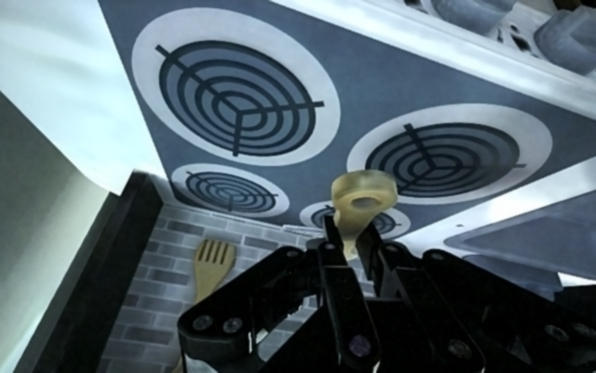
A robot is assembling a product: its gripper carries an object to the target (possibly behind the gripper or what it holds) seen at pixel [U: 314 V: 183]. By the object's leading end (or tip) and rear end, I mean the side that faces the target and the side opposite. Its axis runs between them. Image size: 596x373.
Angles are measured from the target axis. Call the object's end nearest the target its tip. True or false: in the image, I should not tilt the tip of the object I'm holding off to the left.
True

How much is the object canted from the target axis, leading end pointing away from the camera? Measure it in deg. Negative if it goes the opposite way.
0

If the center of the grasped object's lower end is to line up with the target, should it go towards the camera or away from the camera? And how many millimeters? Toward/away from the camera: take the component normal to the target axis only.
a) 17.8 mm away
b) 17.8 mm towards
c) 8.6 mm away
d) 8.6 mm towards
a

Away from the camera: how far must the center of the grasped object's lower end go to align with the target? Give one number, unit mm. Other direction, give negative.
17.8
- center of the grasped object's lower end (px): x=344, y=230
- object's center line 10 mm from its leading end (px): x=345, y=244
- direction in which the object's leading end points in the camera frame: [0.02, -0.88, 0.47]

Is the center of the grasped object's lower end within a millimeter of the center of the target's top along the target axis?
no
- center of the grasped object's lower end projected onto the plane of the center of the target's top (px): x=348, y=175
